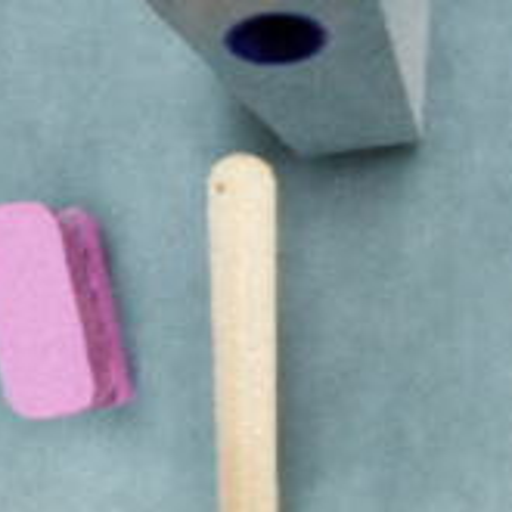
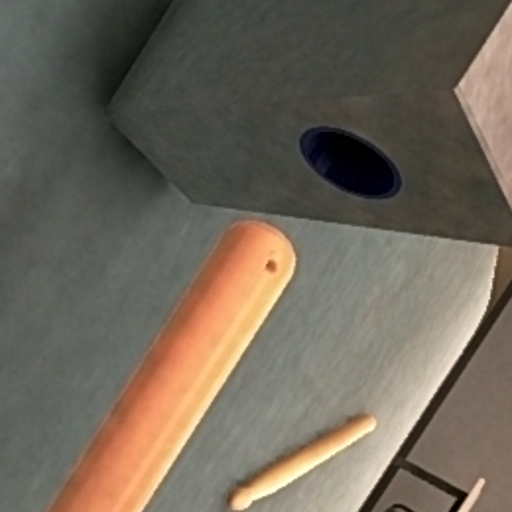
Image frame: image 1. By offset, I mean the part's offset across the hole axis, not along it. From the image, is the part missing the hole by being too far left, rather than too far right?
Yes
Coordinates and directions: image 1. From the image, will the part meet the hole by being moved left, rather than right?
No
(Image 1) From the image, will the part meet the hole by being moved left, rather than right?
No
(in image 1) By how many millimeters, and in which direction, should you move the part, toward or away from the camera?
2.1 mm toward the camera
